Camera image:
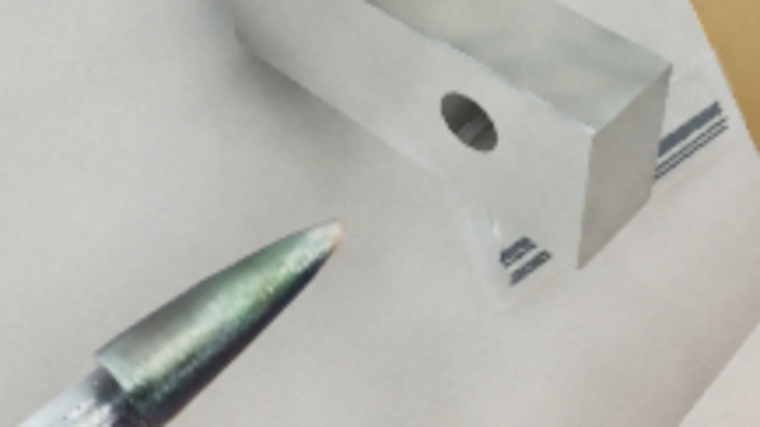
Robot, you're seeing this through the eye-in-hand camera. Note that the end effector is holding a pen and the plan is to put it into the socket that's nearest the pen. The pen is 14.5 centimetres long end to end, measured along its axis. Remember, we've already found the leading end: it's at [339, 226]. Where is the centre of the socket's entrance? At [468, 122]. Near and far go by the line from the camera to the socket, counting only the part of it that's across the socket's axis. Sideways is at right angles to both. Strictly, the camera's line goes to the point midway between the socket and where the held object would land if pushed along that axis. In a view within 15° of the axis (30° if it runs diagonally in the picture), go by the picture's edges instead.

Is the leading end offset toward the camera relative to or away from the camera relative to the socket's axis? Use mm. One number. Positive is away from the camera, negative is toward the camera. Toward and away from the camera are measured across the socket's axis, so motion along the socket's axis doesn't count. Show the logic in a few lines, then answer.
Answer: Leading end at [339, 226], socket at [468, 122]
Gap along the axis ≈ 19.4 mm
Pushed straight in, it lands at [453, 131]
Its miss has a component of 17.5 px away from the camera
Scale that way ≈ 4.68 px/mm
Offset = 17.5 / 4.68 = 3.7 mm
=> 3.7
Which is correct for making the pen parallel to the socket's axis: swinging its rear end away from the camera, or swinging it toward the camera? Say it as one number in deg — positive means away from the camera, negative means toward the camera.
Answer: -8
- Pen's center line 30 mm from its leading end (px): [116, 404]
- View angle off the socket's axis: 56°
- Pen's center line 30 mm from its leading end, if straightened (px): [126, 404]
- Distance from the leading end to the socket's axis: 3.8 mm
